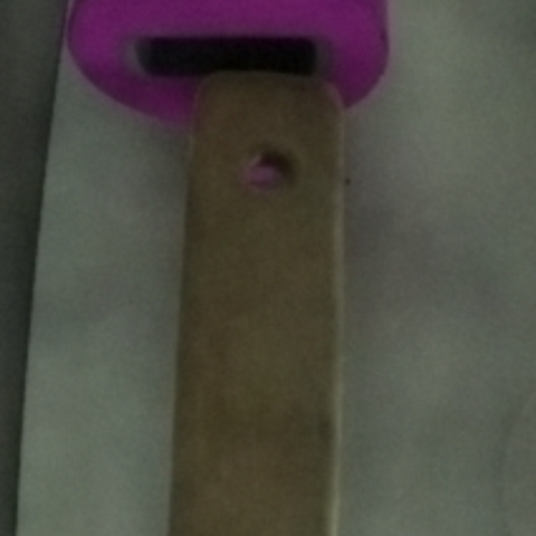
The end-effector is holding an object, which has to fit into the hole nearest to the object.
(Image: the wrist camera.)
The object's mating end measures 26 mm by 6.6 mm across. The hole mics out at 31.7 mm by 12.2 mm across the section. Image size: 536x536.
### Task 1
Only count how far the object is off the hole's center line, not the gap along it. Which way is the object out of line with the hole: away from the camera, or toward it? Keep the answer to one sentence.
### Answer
It is out of line away from the camera.

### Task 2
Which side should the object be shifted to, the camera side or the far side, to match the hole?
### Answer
The camera side, 3 mm.

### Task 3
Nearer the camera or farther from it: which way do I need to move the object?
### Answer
Nearer the camera.

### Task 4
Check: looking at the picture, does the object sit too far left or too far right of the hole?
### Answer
Too far right

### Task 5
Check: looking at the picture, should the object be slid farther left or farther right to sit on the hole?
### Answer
Farther left

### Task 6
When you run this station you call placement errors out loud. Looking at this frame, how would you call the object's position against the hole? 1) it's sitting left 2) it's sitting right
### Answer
2

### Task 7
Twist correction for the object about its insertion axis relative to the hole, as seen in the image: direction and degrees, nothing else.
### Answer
counterclockwise 7.1°

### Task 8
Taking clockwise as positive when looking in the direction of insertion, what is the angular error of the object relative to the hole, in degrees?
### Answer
7.1°

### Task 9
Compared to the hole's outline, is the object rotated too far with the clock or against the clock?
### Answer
with
